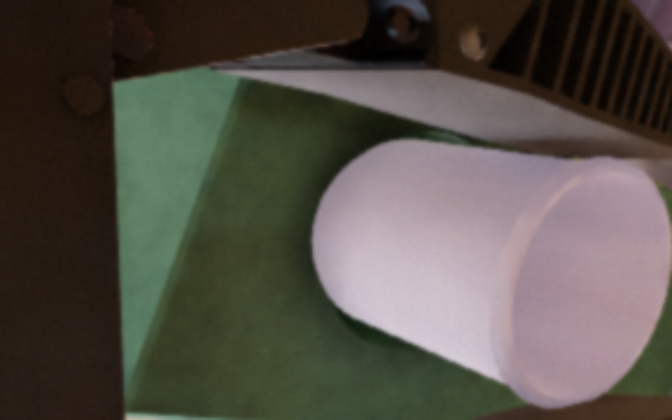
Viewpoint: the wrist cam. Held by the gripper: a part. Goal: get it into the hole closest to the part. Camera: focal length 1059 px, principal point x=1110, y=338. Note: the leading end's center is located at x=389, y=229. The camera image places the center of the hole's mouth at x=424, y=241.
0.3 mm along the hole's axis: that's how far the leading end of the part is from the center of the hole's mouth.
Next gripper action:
Shift the part 8 mm further from the camera. Then push it straight in.

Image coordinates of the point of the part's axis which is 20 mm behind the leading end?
x=498, y=259

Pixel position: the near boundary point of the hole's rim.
x=330, y=217

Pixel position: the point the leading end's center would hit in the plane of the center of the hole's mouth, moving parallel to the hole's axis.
x=387, y=228

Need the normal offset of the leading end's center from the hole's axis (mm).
8 mm
